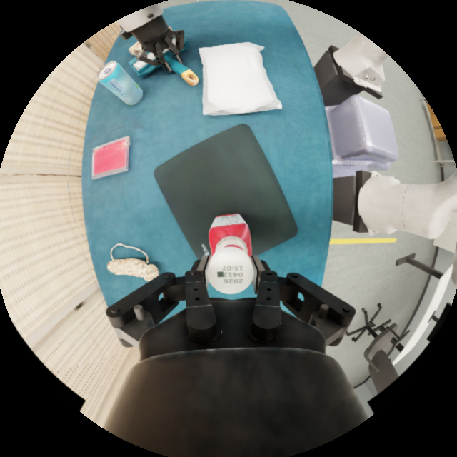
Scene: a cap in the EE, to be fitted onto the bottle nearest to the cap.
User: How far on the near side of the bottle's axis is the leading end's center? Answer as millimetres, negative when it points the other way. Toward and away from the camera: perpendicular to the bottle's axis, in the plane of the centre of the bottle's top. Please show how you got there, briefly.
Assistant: Leading end at (230, 267), bottle at (231, 257)
Gap along the axis ≈ 34.4 mm
Pushed straight on, it lands at (229, 254)
Its miss has a component of 2.5 px to the near side
Scale that way ≈ 0.82 px/mm
Offset = 2.5 / 0.82 = 3.0 mm
Answer: 3.0

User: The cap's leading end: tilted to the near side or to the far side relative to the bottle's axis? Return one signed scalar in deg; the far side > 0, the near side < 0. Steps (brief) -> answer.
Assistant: If it were straight, the cap would be seen about 25° from end-on
It's seen about 20° from end-on
Its tail end leans 25 - 20 = 5° to the near side, so its leading end points to the far side
Answer: 5

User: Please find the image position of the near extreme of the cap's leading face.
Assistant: (228, 246)

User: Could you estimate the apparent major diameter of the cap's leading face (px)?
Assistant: 43

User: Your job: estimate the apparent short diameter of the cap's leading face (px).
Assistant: 40

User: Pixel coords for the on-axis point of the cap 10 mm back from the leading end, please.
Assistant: (230, 271)

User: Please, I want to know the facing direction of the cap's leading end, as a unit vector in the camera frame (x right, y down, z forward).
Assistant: [-0.01, -0.11, 0.99]

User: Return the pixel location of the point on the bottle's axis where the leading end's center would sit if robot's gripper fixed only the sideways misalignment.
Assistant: (233, 270)
